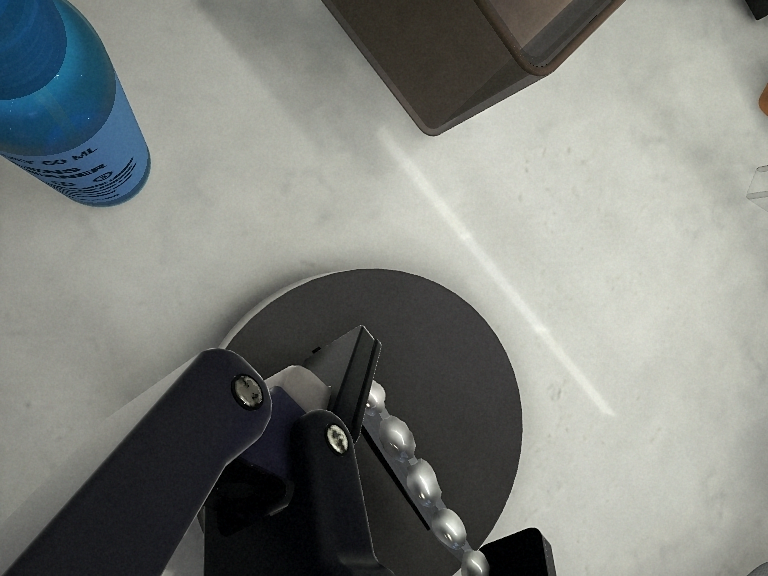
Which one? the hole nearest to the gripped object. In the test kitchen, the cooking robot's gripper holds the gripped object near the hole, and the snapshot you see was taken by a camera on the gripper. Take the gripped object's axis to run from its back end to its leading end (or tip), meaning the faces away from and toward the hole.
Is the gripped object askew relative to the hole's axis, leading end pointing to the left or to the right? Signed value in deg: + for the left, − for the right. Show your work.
Leading end at (382, 448)
30 mm back along its center line: (420, 478)
If it were straight, that would be at (418, 482)
The difference has a component of 1.3 px to the right
At about 3.48 px/mm, that's 1.3 / 3.48 = 0.4 mm
Its back end leans asin(0.4 / 30) = 1° that way, so its leading end points to the left
So: 1
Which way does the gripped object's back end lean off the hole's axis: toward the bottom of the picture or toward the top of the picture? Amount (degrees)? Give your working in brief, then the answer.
Leading end at (382, 448)
30 mm back along its center line: (420, 478)
If it were straight, that would be at (418, 482)
The difference has a component of 4.0 px toward the top of the picture
At about 3.74 px/mm, that's 4.0 / 3.74 = 1.1 mm
Its back end leans asin(1.1 / 30) = 2° that way, so its leading end points toward the bottom of the picture
So: Up, 2°
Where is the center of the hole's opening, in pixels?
(374, 442)
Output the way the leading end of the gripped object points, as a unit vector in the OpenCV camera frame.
[-0.34, 0.03, 0.94]
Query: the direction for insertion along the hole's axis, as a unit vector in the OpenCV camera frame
[-0.33, 0.00, 0.94]
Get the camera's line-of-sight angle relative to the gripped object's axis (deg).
25°
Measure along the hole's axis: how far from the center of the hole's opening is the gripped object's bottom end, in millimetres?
7.9 mm
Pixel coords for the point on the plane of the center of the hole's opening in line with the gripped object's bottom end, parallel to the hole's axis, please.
(374, 441)
